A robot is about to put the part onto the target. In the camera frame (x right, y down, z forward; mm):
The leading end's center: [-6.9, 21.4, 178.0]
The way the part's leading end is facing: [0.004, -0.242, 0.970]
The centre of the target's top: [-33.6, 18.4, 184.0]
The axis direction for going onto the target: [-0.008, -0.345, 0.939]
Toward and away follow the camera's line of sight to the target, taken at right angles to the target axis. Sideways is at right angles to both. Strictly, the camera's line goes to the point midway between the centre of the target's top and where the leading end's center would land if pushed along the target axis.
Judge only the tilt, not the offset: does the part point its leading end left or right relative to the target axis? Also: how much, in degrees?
2° right

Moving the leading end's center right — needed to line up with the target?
No

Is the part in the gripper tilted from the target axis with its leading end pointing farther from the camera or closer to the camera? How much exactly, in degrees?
6° farther
